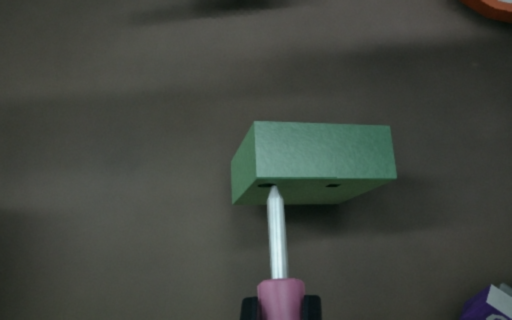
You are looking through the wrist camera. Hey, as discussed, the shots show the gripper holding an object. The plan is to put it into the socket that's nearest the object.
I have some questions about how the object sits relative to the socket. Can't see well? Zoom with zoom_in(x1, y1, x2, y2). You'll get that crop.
zoom_in(200, 160, 310, 270)
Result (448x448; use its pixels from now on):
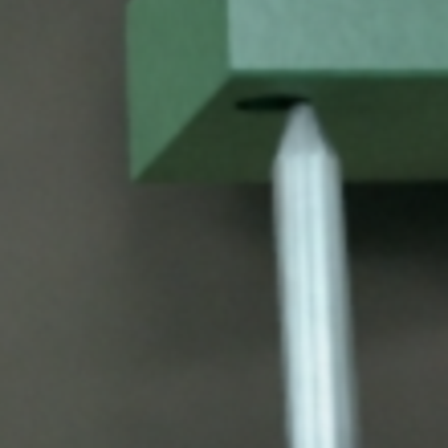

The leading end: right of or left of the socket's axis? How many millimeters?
right, 3.2 mm

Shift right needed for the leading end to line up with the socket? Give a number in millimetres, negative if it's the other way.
-3.2

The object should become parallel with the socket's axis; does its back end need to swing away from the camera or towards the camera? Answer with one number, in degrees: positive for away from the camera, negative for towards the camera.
9.6

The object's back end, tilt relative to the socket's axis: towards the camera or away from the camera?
towards

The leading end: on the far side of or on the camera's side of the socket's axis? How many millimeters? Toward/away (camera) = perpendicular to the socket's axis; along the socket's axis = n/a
Hard to tell from this view: probably between 7.0 mm to the camera's side and 3.0 mm to the far side. A closer look or another angle would help.

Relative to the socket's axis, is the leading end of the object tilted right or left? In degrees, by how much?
left, 0.5°

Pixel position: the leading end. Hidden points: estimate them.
(301, 105)

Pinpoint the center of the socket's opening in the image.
(272, 103)

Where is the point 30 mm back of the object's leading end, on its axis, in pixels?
(319, 374)

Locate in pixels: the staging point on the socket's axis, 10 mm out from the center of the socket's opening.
(277, 190)

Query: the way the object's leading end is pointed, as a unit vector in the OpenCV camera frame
[-0.04, -0.90, 0.42]

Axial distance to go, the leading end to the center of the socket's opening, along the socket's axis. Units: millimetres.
1.6 mm

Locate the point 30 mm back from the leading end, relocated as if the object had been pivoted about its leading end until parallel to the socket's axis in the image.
(317, 380)

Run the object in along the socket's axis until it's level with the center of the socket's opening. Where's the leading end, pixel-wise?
(300, 92)
